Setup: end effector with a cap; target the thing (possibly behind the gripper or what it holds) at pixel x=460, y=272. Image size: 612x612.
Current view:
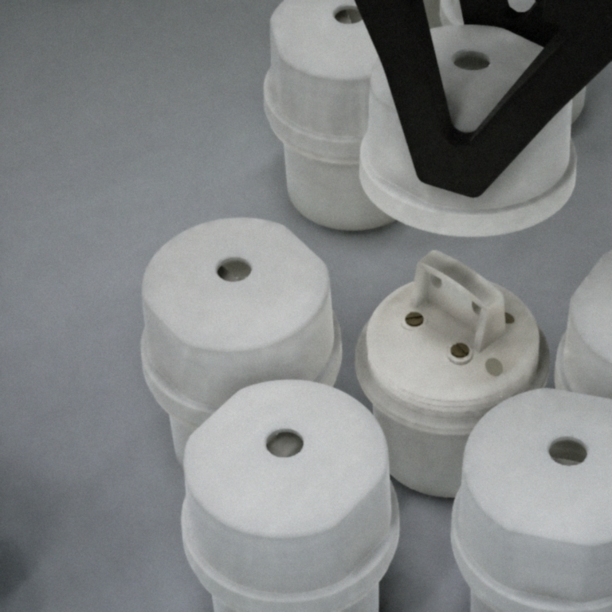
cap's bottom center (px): (467, 173)
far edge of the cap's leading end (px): (468, 114)
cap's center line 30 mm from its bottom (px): (472, 63)
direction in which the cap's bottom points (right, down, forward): [0.01, 0.78, 0.63]
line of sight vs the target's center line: 45 deg
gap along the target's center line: 26.8 mm
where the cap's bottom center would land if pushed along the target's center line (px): (464, 255)
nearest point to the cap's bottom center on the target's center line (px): (462, 190)

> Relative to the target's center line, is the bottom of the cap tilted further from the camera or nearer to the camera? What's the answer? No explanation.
nearer

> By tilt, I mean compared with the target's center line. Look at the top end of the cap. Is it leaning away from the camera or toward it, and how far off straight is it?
Away from the camera, 7 degrees

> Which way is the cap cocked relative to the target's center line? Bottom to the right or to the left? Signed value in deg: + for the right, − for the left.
-1

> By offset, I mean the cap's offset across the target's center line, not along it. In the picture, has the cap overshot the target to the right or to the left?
It has overshot to the right.

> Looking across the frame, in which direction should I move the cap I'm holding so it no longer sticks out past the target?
To the left.

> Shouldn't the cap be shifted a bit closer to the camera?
Yes

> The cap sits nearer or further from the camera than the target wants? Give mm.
Further, 5.9 mm.
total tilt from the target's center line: 7 deg
